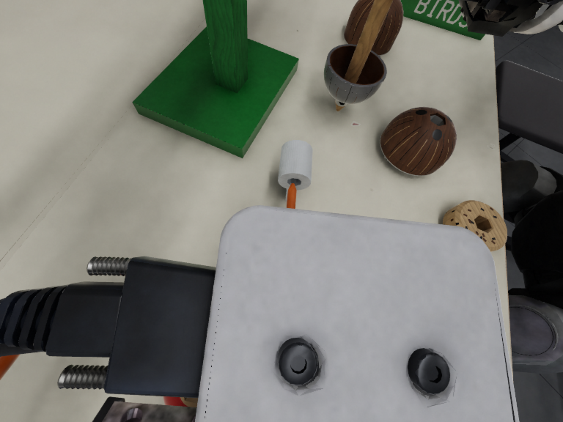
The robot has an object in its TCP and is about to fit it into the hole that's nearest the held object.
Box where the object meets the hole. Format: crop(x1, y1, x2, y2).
crop(250, 150, 350, 250)
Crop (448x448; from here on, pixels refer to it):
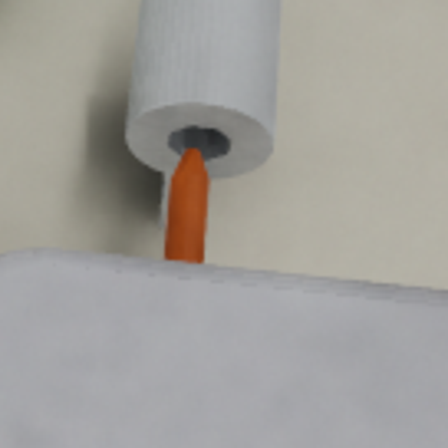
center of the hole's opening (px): (199, 143)
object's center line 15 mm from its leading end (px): (185, 230)
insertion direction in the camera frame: [0.09, -0.91, 0.41]
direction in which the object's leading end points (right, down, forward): [0.09, -0.91, 0.40]
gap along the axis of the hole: 8.0 mm
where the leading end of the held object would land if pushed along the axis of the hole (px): (195, 112)
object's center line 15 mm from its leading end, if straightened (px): (185, 229)

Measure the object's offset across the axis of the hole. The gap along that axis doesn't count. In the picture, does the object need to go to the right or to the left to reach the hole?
It needs to go to the right.

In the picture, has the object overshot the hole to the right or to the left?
It has overshot to the left.

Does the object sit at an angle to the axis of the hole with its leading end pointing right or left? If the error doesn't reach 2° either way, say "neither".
neither

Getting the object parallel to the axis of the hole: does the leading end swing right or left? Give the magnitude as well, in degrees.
0°

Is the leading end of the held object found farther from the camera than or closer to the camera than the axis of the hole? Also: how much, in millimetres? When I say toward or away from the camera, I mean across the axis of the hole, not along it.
closer, 10.5 mm

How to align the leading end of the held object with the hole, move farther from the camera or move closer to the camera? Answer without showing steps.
farther
